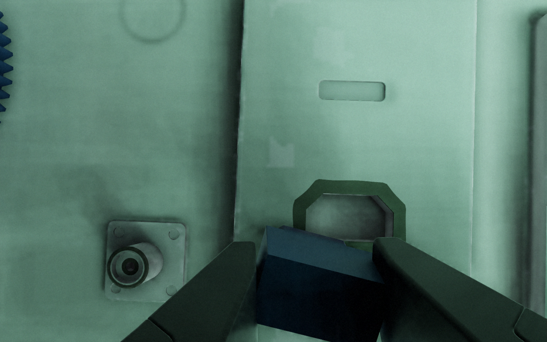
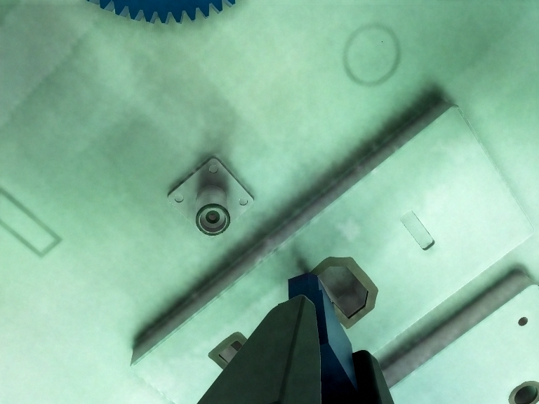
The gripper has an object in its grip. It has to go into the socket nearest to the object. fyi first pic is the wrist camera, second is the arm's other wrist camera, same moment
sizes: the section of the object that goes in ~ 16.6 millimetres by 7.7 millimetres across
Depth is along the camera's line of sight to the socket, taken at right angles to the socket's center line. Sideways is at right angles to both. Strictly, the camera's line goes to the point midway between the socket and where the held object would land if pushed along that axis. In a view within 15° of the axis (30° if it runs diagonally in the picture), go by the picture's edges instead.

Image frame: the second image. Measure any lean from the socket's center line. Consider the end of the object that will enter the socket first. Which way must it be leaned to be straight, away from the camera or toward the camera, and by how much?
Away from the camera, 7°
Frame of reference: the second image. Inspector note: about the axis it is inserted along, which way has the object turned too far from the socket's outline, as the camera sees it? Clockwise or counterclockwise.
clockwise
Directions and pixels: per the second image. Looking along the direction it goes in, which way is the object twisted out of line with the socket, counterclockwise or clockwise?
It's twisted 11° clockwise out of line.
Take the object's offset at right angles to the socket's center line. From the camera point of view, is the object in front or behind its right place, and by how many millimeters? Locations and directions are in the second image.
In front, 7.0 mm
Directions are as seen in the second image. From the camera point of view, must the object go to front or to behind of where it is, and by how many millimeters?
To behind, 7.0 mm
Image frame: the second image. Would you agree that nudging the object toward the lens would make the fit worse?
Yes
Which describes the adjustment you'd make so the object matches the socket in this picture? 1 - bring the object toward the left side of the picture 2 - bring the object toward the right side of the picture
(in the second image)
2
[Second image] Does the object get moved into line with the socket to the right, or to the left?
right
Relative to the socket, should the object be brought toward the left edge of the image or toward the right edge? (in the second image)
It should be brought toward the right edge.
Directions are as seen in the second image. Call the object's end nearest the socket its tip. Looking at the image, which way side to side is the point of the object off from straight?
Right
